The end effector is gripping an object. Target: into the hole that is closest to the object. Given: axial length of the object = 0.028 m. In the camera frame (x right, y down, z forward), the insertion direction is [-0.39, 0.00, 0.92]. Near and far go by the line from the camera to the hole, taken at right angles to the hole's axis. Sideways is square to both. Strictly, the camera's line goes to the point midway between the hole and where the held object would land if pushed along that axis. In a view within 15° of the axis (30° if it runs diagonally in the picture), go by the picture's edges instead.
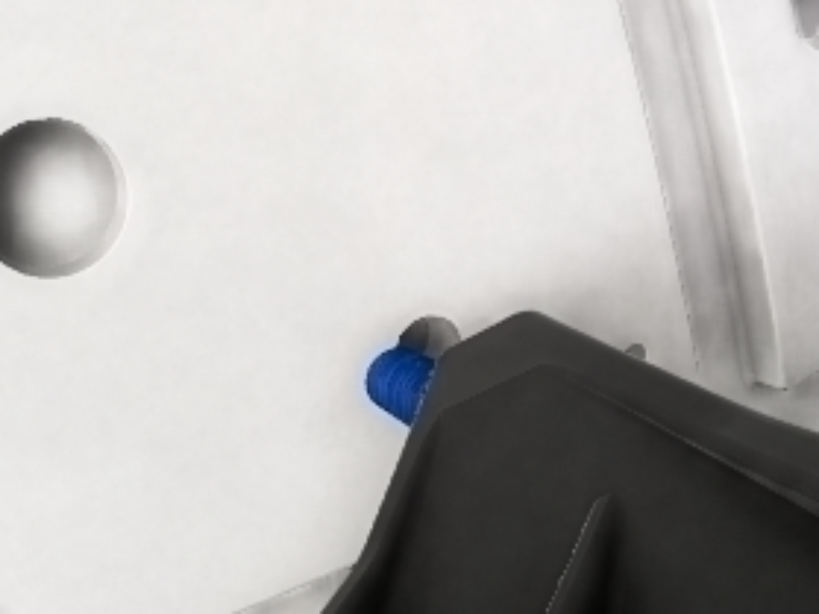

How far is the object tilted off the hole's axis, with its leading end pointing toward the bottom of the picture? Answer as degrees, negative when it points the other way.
-1
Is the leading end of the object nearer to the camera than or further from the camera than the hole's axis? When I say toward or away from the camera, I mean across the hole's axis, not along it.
nearer
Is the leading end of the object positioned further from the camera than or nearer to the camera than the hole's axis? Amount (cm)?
0.38 cm nearer
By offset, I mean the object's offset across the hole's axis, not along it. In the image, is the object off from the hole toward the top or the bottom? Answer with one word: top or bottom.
bottom
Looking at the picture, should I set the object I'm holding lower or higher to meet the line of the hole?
higher
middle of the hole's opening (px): [430, 351]
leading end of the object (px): [395, 377]
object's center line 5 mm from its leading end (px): [413, 388]
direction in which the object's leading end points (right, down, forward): [-0.39, -0.01, 0.92]
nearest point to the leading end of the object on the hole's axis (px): [439, 356]
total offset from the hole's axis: 0.61 cm
